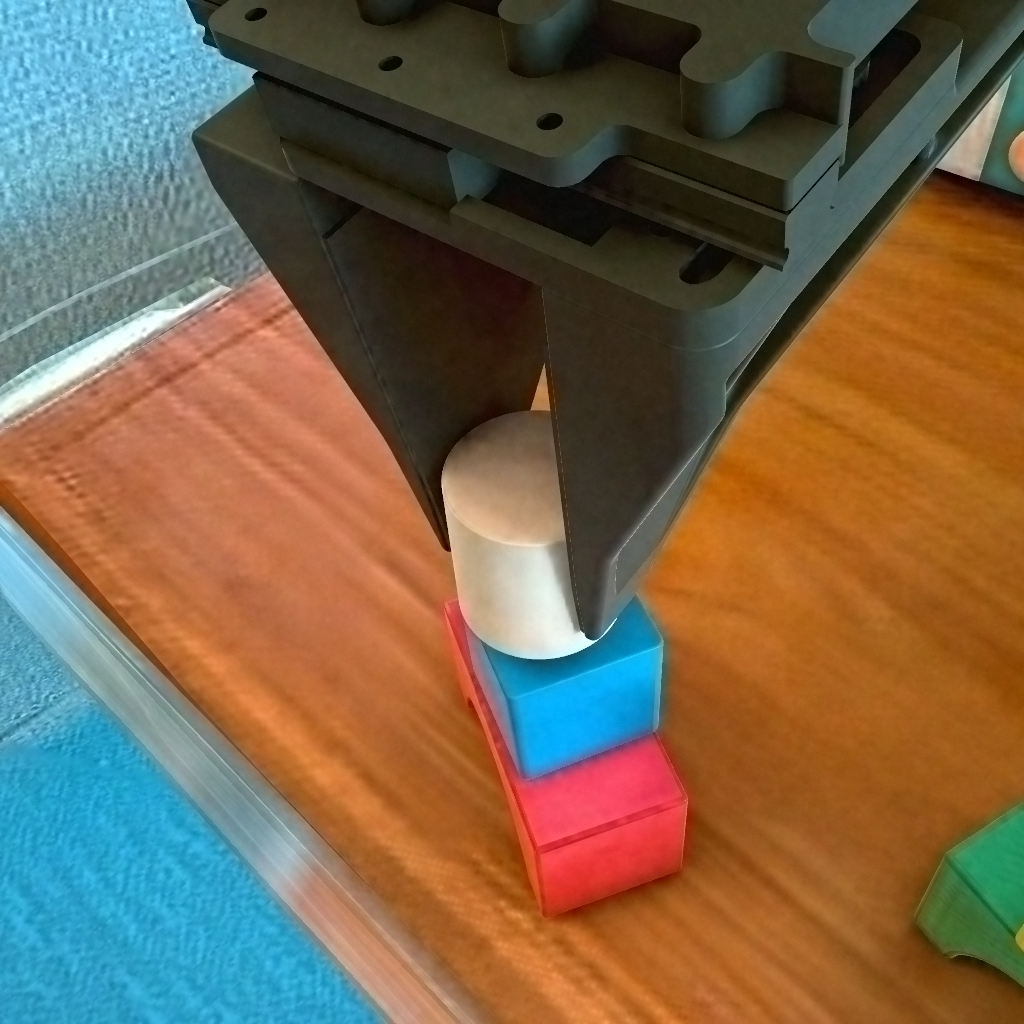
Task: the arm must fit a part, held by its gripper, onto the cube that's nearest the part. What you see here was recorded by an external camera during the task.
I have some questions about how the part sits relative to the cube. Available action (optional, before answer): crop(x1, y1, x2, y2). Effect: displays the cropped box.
crop(350, 420, 700, 770)
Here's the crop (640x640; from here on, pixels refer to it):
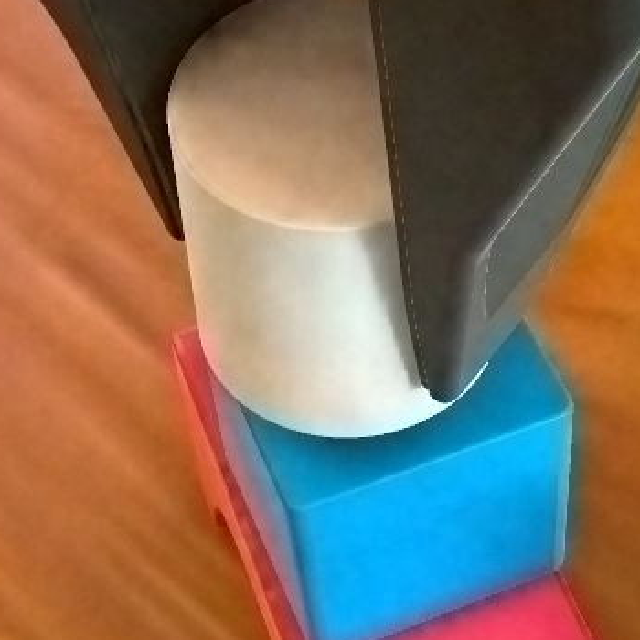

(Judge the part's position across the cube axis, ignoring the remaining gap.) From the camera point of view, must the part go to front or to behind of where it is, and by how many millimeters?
To behind, 2.1 mm

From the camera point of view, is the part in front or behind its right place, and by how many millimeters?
In front, 2.1 mm

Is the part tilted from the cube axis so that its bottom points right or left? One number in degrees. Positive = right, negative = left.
-1.0

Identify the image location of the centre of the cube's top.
(377, 347)

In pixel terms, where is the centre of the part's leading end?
(349, 313)

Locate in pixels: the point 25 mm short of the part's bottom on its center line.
(338, 136)

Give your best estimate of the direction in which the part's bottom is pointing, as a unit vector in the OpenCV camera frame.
[0.06, 0.66, 0.75]

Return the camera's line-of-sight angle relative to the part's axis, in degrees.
37.4°

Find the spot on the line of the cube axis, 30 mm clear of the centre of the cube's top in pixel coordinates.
(362, 144)

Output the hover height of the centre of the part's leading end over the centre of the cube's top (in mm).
8.5 mm

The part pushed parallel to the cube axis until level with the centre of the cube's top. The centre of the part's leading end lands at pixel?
(353, 366)
